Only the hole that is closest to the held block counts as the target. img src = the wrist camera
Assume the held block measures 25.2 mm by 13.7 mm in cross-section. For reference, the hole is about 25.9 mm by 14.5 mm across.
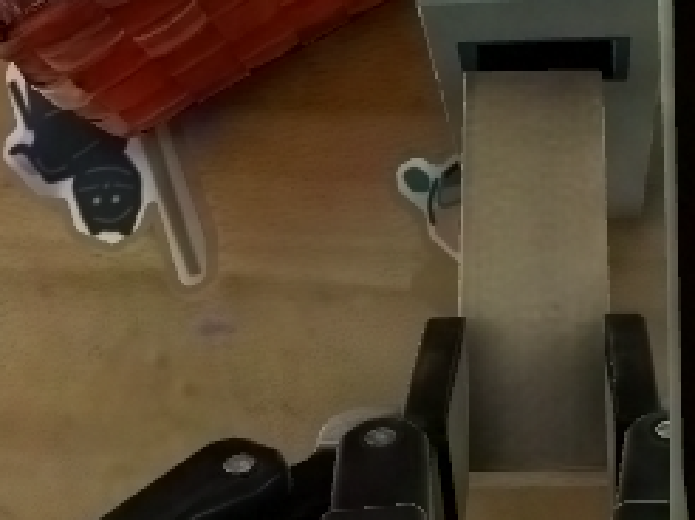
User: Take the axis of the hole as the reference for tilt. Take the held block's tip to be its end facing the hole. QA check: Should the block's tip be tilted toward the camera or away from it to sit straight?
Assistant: The tip should be tilted 4° toward the camera.

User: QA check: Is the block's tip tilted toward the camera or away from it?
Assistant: The tip is tilted 4° away from the camera.

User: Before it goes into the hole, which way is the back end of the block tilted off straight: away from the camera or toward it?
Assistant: The back end is tilted 4° toward the camera.

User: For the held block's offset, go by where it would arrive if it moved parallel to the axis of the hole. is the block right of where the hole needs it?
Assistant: no

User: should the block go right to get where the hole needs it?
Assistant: yes

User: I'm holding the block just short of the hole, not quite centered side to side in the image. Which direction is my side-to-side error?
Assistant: Leftward.

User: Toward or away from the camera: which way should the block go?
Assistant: Toward the camera

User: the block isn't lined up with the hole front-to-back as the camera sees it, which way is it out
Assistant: back, away from the camera
